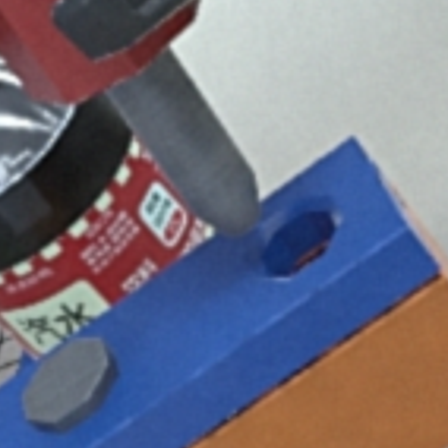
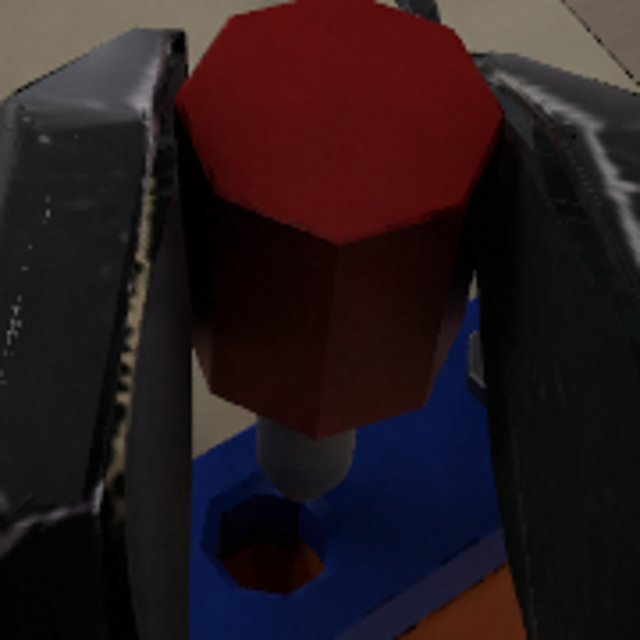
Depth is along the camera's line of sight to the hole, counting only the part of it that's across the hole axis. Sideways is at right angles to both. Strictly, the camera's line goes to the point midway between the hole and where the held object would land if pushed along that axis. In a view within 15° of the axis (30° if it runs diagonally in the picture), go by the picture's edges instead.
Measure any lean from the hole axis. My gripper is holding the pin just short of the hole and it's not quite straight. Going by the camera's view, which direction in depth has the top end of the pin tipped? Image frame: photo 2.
Toward the camera

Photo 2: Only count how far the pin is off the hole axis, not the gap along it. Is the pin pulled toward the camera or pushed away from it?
pushed

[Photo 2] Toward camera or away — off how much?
2 mm away from the camera.

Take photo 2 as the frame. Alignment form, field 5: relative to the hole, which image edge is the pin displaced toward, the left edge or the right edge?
Right edge
